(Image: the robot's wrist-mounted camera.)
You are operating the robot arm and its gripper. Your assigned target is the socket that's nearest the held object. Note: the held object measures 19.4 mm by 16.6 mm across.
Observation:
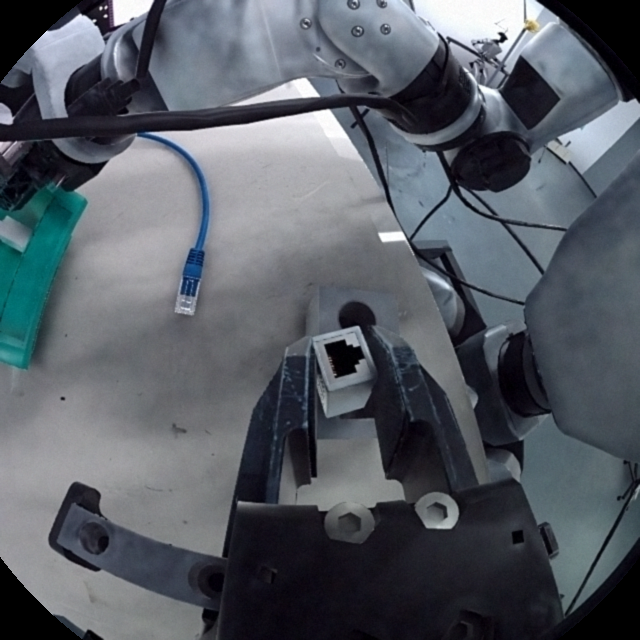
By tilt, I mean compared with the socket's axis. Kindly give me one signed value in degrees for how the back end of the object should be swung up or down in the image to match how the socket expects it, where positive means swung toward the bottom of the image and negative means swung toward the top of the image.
+16°
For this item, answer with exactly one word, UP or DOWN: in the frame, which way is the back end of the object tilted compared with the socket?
UP
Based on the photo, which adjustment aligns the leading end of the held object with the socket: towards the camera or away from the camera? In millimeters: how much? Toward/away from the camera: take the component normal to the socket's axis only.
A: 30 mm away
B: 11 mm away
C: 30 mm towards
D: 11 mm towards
B
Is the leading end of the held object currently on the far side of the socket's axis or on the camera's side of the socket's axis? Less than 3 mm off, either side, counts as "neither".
Camera's side
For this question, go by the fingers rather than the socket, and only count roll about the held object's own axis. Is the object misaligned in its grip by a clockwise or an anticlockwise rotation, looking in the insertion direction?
Anticlockwise
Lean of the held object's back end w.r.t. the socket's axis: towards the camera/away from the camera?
Towards
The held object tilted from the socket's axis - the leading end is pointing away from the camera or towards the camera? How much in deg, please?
Away, 9°
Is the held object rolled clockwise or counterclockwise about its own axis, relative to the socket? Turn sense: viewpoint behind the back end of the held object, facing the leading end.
Counterclockwise
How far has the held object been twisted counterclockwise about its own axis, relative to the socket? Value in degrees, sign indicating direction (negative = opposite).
+15
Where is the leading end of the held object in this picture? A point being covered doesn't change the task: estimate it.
(338, 391)
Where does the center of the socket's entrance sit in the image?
(359, 394)
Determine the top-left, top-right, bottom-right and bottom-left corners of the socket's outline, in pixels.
(339, 370), (378, 371), (379, 418), (339, 419)
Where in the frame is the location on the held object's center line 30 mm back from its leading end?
(343, 362)
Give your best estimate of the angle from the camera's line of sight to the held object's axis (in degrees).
19°
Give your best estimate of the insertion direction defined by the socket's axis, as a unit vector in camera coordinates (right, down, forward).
[-0.21, 0.34, 0.92]
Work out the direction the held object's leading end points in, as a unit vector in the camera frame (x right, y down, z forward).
[0.01, 0.55, 0.84]
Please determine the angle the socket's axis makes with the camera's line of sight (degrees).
21°
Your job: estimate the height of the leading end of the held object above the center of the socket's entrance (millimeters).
6 mm
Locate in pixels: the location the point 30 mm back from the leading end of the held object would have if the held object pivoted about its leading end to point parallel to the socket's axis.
(364, 382)
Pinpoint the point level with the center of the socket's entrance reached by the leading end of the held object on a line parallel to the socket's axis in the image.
(335, 393)
